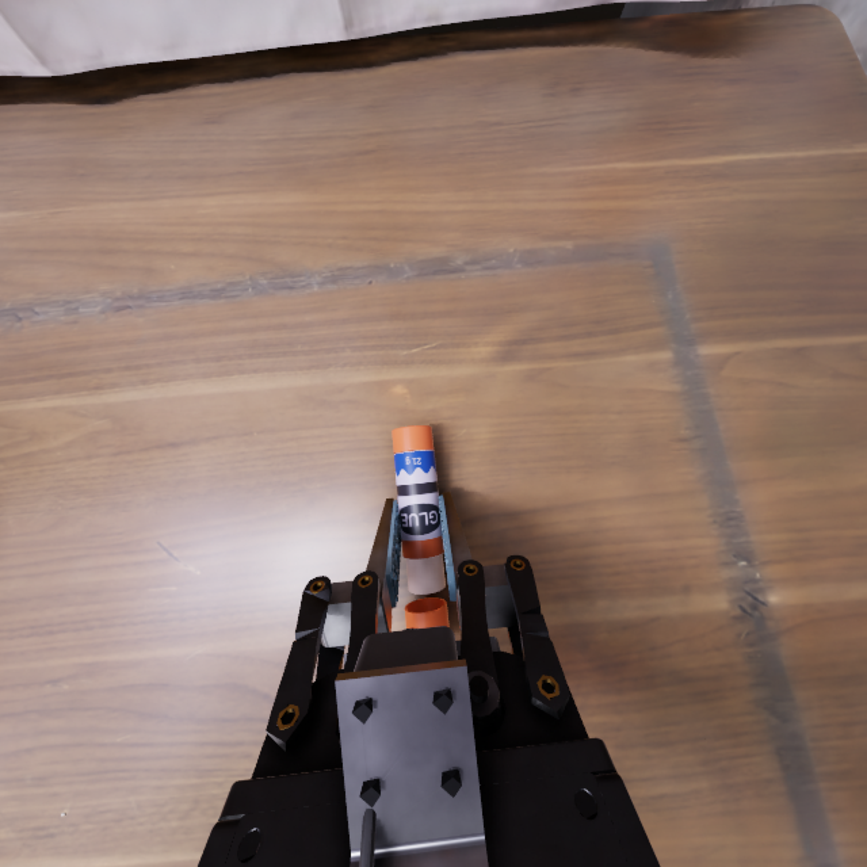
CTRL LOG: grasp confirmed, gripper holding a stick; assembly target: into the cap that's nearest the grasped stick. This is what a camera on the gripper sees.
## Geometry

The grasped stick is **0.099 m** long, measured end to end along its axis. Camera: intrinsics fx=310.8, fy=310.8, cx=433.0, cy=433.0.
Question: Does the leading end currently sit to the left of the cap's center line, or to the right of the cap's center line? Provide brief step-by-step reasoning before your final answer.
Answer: Leading end at [427, 587], cap at [425, 604]
Gap along the axis ≈ 10.3 mm
Pushed straight in, it lands at [428, 605]
Its miss has a component of 3.3 px to the right
Scale that way ≈ 1.65 px/mm
Offset = 3.3 / 1.65 = 2.0 mm
Answer: Right
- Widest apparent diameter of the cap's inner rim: 38 px
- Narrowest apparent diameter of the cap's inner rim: 13 px
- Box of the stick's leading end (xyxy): [408, 580, 445, 594]
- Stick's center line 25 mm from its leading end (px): [423, 545]
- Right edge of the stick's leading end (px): [445, 584]
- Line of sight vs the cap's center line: 72°
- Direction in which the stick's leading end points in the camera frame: [0.10, 0.99, -0.13]
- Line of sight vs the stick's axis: 71°
